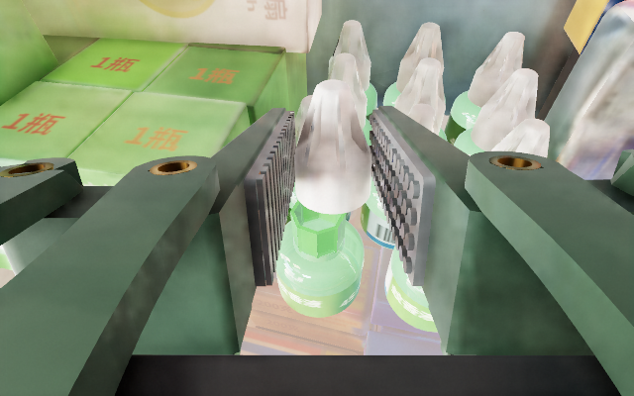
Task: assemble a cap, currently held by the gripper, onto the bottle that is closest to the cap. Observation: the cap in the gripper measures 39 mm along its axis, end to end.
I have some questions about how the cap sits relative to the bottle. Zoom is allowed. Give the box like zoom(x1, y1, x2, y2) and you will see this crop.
zoom(250, 50, 480, 280)
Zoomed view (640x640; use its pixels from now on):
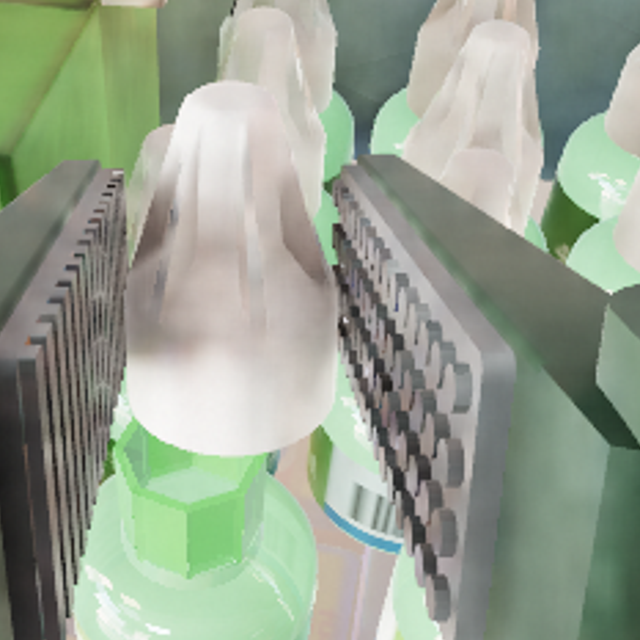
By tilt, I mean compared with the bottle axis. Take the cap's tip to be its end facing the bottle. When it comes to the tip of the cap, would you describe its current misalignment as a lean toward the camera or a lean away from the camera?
Toward
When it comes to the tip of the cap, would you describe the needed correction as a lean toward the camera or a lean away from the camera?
Away
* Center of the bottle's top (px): (190, 450)
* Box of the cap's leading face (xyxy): [129, 329, 334, 457]
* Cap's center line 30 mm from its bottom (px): (230, 175)
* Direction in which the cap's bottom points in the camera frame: [0.03, 0.77, 0.63]
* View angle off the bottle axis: 40°
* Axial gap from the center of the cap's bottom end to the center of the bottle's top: 11.9 mm
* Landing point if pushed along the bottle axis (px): (229, 446)
